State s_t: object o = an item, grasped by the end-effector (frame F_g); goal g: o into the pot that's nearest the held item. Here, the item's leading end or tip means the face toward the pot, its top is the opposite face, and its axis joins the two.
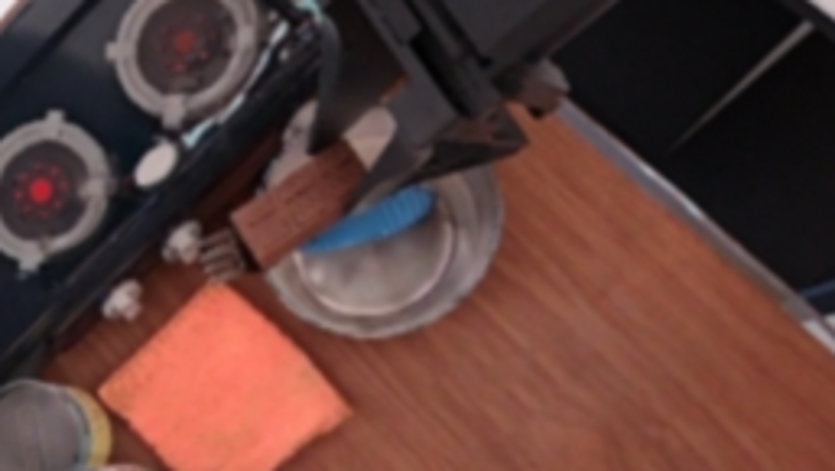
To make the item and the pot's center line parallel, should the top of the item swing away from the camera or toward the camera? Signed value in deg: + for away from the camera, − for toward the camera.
-1.4
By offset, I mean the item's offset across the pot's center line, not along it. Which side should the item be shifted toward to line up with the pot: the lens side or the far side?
the lens side
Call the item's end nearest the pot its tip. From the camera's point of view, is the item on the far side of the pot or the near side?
The far side
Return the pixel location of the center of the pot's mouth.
(371, 219)
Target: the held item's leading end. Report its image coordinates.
(303, 205)
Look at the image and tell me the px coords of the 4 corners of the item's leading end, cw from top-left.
(228, 216), (344, 137), (383, 192), (263, 271)
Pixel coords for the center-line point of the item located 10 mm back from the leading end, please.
(302, 199)
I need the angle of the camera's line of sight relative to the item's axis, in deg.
18.0
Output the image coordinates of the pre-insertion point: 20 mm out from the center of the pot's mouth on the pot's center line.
(371, 208)
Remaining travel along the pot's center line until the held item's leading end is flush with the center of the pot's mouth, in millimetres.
Unclear when looking along the axis: roughly 7 to 52 mm. A look from the side would help.
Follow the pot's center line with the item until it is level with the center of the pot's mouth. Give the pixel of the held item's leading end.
(305, 212)
